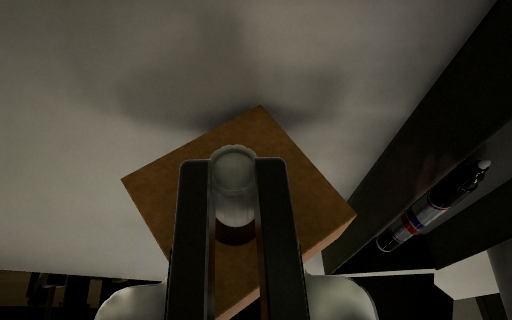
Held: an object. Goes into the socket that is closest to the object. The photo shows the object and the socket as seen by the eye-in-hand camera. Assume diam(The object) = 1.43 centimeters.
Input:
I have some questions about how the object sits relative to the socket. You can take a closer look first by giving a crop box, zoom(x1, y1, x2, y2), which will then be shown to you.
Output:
zoom(150, 120, 330, 300)
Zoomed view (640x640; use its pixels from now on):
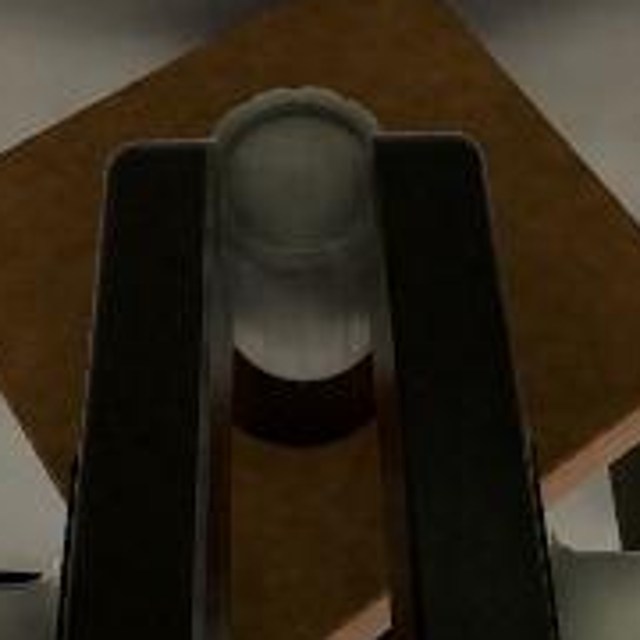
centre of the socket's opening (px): (300, 343)
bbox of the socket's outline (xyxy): [194, 247, 405, 447]
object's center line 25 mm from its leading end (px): (299, 191)
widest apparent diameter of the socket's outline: 211 px
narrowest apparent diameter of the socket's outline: 199 px
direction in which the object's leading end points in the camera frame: [-0.04, 0.40, 0.91]
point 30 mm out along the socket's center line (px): (298, 194)
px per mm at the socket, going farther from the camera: 10.3
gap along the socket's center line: 10 mm
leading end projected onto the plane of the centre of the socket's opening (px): (305, 341)
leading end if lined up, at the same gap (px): (299, 301)
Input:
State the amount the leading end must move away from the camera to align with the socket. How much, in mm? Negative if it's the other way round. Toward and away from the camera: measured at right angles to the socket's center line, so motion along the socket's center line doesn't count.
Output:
0
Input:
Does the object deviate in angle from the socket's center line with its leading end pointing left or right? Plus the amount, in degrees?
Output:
right, 1 degree
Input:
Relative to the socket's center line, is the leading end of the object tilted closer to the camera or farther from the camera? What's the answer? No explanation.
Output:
farther
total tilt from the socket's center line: 6 degrees
